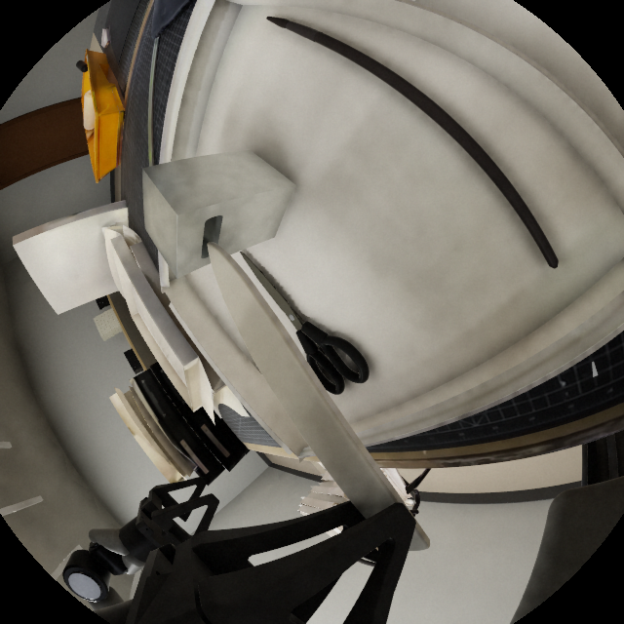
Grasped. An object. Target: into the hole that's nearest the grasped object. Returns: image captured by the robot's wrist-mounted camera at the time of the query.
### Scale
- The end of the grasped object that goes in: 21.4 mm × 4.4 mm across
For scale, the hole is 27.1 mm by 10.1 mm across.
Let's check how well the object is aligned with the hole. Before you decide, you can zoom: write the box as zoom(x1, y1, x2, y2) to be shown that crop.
zoom(150, 200, 340, 390)
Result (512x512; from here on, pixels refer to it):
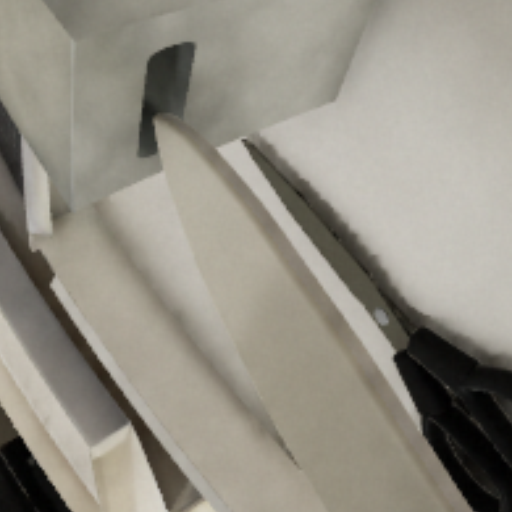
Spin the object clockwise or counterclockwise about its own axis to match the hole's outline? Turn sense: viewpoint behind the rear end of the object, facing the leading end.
counterclockwise
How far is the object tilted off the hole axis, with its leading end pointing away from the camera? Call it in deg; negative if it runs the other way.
+2
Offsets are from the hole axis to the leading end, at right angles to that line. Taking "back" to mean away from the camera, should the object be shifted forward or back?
forward
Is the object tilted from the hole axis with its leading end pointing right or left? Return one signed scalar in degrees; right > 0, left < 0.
+10
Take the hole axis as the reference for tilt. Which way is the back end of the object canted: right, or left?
It's canted left.
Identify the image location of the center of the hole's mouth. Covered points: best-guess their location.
(164, 102)
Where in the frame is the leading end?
(161, 114)
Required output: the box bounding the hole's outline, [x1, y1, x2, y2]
[137, 42, 195, 158]
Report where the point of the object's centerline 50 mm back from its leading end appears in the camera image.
(286, 340)
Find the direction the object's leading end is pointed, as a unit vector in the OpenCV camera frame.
[-0.54, -0.81, 0.21]
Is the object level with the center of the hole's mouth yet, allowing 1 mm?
yes
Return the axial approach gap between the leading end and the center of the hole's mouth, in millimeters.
0.4 mm
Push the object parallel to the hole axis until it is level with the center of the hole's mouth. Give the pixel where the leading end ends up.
(160, 112)
